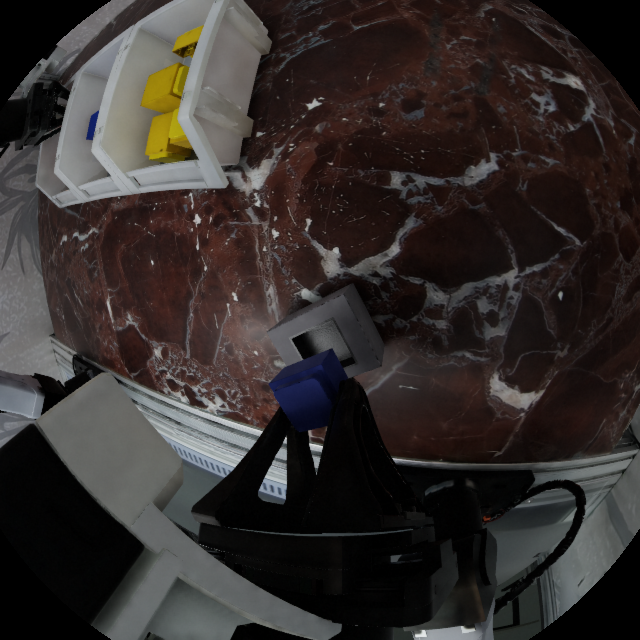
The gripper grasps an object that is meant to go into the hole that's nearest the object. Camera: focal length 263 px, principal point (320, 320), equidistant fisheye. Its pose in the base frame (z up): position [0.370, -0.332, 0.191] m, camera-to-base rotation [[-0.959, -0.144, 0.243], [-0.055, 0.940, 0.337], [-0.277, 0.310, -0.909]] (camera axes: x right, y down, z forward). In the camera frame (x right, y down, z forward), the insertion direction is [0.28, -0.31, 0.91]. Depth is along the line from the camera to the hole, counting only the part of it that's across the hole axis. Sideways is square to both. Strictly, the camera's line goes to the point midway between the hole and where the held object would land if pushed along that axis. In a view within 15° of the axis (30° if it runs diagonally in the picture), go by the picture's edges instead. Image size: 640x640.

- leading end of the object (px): (320, 383)
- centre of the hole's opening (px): (322, 350)
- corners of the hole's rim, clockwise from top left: (291, 338), (332, 319), (355, 363), (314, 378)
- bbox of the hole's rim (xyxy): [291, 319, 355, 378]
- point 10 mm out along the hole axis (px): (318, 357)
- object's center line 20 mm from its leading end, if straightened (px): (309, 404)
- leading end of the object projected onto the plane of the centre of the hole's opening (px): (336, 354)

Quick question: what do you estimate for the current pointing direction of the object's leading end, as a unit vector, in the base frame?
[-0.02, 0.03, -1.00]

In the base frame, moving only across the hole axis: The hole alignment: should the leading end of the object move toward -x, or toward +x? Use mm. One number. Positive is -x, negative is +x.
-9

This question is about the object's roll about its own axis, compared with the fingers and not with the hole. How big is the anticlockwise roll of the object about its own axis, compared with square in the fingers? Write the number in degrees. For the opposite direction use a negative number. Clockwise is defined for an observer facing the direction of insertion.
0

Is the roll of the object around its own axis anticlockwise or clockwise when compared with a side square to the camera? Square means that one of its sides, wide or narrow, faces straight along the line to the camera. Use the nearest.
clockwise

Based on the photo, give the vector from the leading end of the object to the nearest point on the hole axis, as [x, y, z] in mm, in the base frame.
[9.1, -0.8, 0.0]

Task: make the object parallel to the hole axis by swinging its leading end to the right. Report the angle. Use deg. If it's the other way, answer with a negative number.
-2

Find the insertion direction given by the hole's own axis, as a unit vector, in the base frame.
[0.00, 0.00, -1.00]
